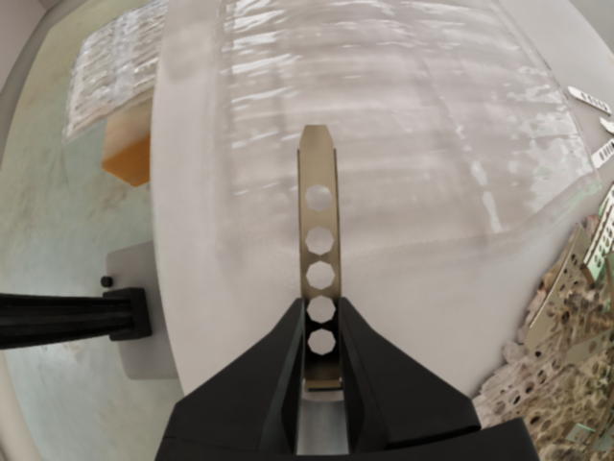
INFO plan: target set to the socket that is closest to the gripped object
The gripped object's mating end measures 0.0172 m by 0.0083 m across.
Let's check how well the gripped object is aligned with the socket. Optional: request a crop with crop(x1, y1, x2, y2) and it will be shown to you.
crop(210, 210, 410, 410)
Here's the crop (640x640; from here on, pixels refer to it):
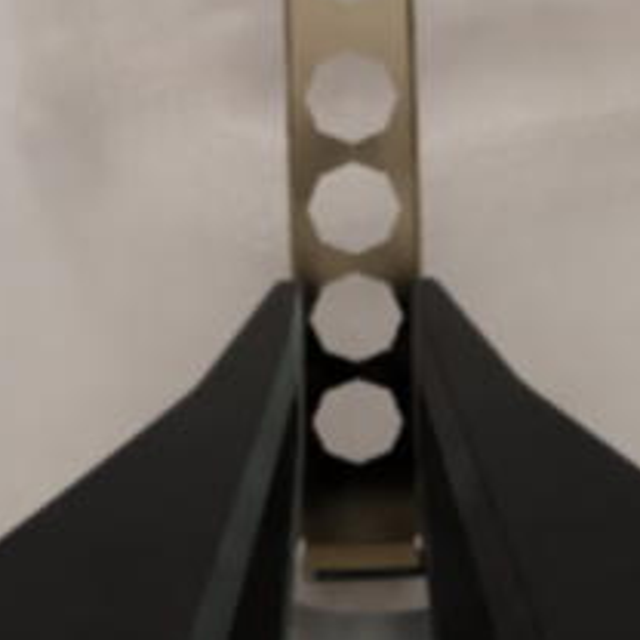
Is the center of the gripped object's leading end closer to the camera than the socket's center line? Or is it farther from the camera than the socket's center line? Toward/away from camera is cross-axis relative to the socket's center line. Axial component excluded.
closer
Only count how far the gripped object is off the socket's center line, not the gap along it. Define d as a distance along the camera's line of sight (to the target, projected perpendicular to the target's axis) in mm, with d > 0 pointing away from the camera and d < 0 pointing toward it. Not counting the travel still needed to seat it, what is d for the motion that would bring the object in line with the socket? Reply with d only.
4.3
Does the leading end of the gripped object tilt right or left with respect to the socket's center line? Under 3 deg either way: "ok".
ok
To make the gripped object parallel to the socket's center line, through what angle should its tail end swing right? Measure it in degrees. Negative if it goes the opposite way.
-1
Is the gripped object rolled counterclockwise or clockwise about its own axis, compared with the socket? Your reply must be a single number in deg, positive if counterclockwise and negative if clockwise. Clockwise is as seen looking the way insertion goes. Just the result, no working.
0
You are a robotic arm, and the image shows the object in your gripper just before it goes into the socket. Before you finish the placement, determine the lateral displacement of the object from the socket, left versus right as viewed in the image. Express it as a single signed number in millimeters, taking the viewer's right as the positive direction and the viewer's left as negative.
-2.9 mm
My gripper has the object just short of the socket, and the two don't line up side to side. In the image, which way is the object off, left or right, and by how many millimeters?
Left, 2.9 mm
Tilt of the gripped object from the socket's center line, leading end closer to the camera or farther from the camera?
farther
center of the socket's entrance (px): (381, 563)
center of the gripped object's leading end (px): (360, 555)
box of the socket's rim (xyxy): [309, 546, 456, 580]
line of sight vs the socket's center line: 69 deg
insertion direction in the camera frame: [0.03, 0.98, -0.20]
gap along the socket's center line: 3.1 mm
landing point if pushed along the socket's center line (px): (361, 575)
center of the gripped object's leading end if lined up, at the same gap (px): (380, 544)
